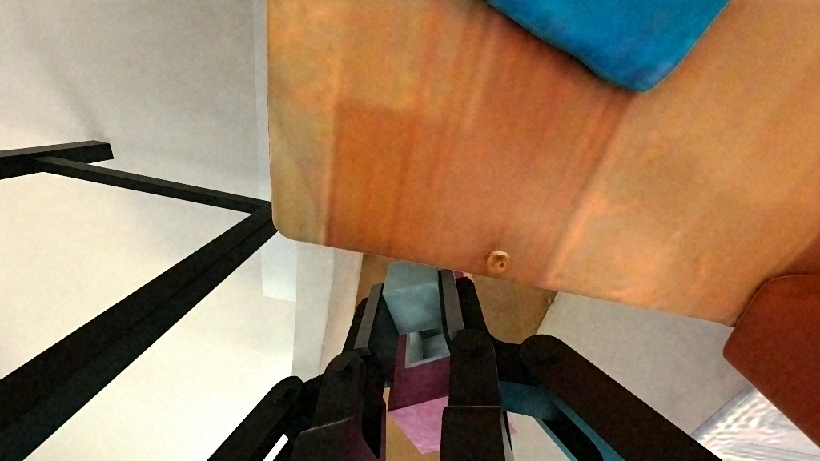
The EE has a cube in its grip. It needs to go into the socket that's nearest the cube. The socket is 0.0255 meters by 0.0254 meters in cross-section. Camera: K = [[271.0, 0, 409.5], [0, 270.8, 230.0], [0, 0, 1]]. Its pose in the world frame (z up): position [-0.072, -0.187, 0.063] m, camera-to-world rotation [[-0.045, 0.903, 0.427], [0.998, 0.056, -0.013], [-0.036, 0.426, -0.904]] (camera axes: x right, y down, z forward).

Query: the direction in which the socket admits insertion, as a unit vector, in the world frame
[0.88, 0.48, 0.00]

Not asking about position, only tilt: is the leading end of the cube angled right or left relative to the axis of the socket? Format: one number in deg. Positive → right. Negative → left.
-9.0

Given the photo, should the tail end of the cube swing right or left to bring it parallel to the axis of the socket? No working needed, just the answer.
Left

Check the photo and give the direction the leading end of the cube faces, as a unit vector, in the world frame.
[0.94, 0.33, 0.01]

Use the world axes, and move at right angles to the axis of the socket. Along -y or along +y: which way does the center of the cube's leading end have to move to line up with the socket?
+y

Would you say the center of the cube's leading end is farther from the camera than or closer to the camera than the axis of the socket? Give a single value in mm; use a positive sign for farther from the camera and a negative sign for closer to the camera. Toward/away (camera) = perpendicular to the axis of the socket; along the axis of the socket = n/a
6.8

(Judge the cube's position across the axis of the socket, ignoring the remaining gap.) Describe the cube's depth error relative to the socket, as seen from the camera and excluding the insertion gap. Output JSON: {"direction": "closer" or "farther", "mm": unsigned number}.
{"direction": "farther", "mm": 6.8}

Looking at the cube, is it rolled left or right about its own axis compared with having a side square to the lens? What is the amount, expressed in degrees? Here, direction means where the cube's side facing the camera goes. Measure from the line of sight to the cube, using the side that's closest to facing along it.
Left, 13.4 deg

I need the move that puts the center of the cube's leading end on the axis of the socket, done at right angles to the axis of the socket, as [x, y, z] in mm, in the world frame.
[-0.6, 1.2, 6.8]

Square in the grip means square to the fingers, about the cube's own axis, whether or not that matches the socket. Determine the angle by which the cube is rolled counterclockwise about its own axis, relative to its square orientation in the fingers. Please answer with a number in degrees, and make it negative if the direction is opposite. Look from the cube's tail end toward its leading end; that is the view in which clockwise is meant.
0.2

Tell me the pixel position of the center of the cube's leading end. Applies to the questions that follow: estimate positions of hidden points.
x=425, y=312

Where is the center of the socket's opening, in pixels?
x=434, y=332

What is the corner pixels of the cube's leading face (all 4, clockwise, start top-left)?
x=403, y=300, x=447, y=291, x=452, y=326, x=398, y=336

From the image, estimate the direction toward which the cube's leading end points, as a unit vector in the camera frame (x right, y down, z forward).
[0.29, 0.88, 0.39]

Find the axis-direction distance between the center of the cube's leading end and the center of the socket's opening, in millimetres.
7.2 mm

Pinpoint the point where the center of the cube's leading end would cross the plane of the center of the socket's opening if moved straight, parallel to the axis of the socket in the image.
x=431, y=322
